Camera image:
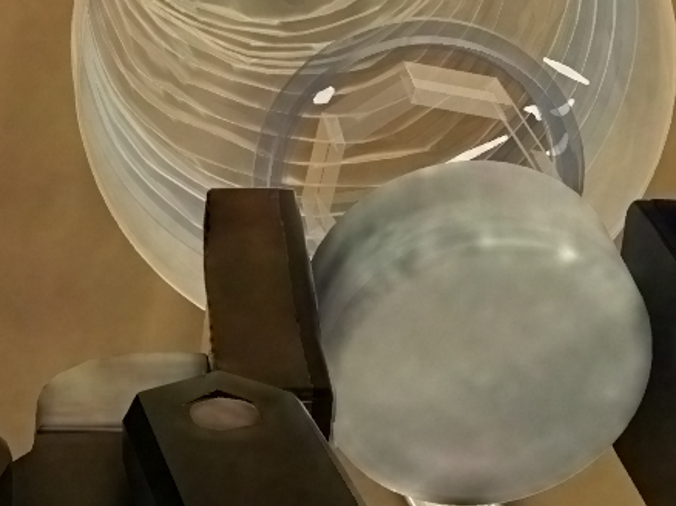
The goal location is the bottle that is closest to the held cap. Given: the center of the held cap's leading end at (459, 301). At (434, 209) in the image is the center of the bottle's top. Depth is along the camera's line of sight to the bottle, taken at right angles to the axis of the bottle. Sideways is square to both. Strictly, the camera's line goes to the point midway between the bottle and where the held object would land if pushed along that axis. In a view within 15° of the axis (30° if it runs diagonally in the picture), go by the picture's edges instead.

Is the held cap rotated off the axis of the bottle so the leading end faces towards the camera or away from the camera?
Towards
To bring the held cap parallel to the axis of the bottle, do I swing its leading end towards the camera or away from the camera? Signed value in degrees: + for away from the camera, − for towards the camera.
11
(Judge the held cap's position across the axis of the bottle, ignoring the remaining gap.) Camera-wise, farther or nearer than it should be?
Farther
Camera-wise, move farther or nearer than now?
Nearer
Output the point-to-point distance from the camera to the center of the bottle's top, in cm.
17.4 cm
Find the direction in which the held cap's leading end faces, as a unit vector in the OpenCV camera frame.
[-0.03, -0.49, 0.87]
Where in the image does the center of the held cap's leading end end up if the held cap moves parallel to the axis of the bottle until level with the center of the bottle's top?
(444, 260)
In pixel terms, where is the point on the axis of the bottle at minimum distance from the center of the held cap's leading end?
(449, 249)
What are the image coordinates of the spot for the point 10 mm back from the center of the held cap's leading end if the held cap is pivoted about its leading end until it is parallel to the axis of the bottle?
(479, 354)
